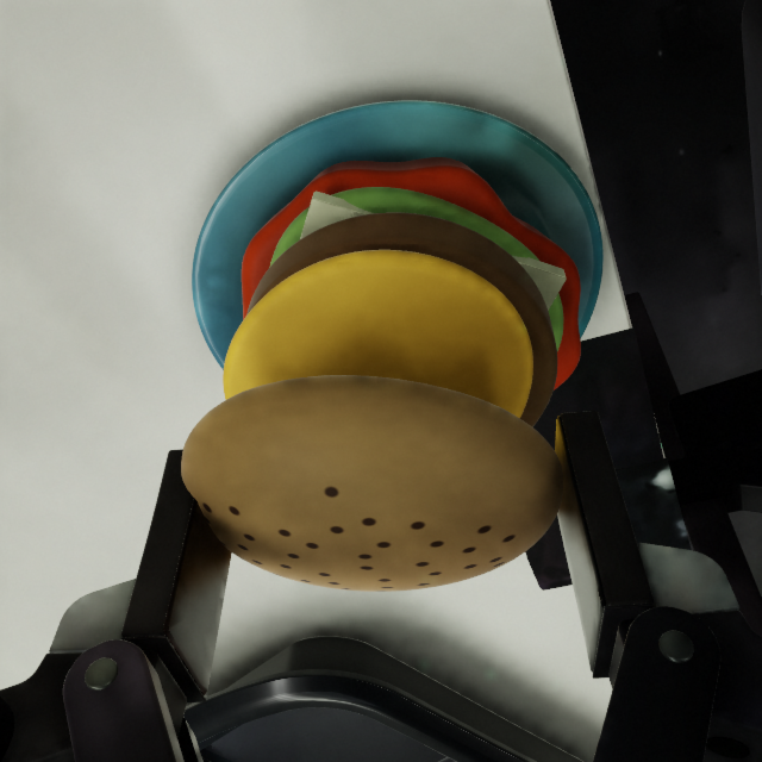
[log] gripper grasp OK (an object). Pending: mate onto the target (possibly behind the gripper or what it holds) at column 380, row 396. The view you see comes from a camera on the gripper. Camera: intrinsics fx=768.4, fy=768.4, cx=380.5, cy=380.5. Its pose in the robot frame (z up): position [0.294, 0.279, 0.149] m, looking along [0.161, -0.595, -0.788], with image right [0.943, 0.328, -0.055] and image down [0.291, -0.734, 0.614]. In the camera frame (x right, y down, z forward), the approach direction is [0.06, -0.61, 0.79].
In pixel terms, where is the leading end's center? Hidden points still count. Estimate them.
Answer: (375, 457)
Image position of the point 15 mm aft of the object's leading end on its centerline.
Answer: (369, 534)
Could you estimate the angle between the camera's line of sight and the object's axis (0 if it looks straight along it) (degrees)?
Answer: 64
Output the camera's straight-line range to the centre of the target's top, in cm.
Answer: 15.9 cm
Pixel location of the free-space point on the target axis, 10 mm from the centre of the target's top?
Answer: (377, 428)
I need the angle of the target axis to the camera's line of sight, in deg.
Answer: 39
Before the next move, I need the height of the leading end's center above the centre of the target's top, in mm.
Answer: 19.0
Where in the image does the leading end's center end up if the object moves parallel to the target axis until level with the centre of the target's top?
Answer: (380, 394)
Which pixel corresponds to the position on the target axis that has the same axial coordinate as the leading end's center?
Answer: (374, 459)
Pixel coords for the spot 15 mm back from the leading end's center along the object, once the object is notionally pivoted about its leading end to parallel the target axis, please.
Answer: (369, 518)
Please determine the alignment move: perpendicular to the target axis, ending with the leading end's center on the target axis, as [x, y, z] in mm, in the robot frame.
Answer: [0.2, -0.6, 0.0]
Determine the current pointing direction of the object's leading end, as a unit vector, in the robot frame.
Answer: [-0.11, 0.34, -0.94]
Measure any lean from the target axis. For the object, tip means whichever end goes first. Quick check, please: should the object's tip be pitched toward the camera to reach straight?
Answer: No
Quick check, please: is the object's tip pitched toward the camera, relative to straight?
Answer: Yes
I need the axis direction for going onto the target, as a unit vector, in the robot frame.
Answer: [0.00, 0.00, -1.00]
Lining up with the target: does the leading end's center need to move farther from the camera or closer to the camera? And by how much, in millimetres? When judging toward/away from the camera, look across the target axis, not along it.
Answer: 0.6 mm farther
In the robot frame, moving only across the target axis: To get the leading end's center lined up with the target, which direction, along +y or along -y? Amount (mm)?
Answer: 0.6 mm -y
